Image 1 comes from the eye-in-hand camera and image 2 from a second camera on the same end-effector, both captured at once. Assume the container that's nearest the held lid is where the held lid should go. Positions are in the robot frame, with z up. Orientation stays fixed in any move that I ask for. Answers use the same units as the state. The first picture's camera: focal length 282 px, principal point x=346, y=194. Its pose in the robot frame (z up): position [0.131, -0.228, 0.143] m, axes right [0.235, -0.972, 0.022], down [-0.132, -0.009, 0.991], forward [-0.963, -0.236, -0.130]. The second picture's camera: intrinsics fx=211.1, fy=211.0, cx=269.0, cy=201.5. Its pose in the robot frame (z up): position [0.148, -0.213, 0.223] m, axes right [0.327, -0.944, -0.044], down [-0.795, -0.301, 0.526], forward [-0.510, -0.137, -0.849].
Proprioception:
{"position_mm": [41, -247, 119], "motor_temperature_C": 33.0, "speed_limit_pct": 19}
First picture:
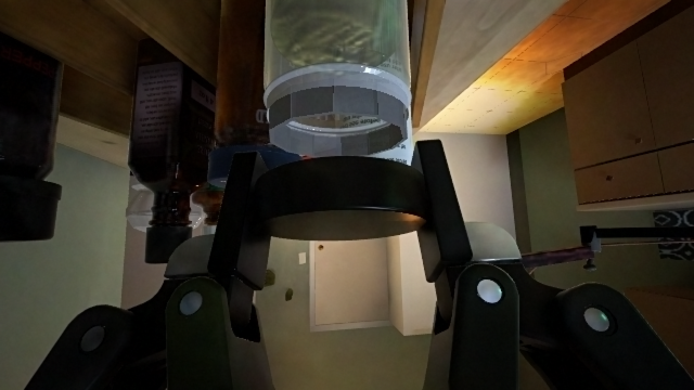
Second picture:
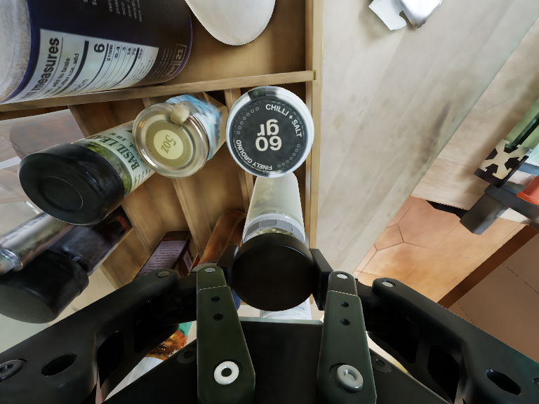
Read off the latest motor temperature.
33.0 C
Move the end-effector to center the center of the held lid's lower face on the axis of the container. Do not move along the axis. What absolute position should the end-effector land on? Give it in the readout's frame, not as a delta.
[39, -247, 119]
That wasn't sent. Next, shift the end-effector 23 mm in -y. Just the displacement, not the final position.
[0, -23, 0]
